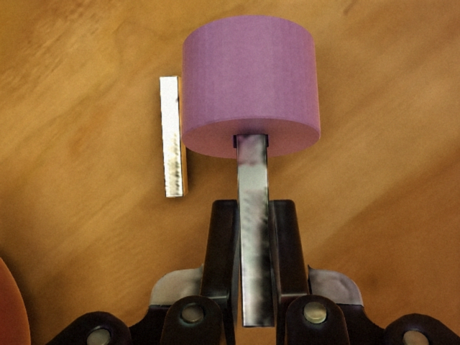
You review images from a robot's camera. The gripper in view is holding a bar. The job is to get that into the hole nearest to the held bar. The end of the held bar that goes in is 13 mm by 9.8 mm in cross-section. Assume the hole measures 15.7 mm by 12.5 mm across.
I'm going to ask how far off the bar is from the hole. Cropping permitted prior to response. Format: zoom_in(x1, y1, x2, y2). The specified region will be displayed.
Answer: zoom_in(130, 80, 340, 290)
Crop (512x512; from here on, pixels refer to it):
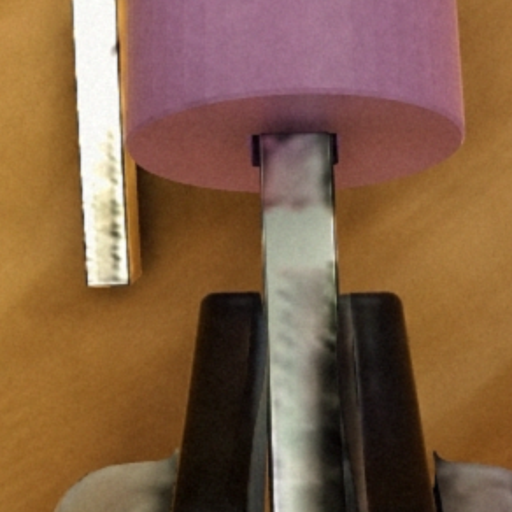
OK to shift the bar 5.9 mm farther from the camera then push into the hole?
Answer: No. Tilt the bar's rear end 2° farther from the camera, pivoting on its leading end. Then make that move, and guide it straight in.
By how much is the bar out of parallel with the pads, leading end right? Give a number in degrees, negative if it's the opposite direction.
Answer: 0
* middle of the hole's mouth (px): [294, 150]
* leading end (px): [296, 147]
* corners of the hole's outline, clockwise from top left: [246, 135], [340, 131], [338, 164], [252, 167]
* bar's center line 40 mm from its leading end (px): [302, 454]
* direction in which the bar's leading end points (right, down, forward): [0.00, -0.97, 0.26]
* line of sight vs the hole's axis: 73°
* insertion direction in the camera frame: [-0.02, -0.97, 0.22]
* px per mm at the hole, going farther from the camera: 2.1
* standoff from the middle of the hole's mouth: 1.3 mm
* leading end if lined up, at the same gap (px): [294, 159]
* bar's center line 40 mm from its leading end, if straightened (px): [306, 455]
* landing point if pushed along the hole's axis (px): [296, 137]
